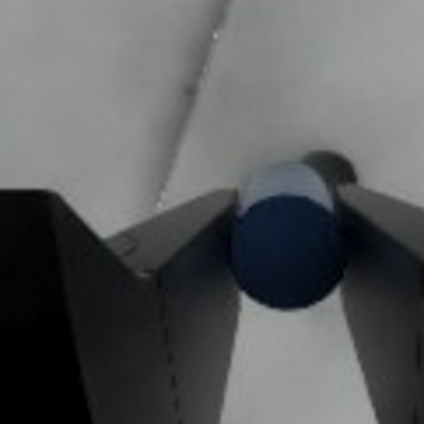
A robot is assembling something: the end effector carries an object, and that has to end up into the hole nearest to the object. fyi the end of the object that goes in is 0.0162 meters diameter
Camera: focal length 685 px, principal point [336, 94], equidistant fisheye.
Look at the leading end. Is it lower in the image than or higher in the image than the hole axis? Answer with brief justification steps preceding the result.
Leading end at [288, 199], hole at [323, 191]
Gap along the axis ≈ 3.2 mm
Pushed straight in, it lands at [288, 198]
Its miss has a component of 6.7 px toward the bottom of the picture
Scale that way ≈ 4.74 px/mm
Offset = 6.7 / 4.74 = 1.4 mm
=> Lower
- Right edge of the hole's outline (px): [364, 191]
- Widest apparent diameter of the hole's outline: 80 px
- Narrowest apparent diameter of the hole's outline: 78 px
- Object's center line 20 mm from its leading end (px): [287, 215]
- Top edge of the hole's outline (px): [323, 151]
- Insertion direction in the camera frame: [-0.06, 0.04, 1.00]
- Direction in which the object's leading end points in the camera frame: [-0.07, 0.01, 1.00]
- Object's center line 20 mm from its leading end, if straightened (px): [287, 212]
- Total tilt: 2 degrees
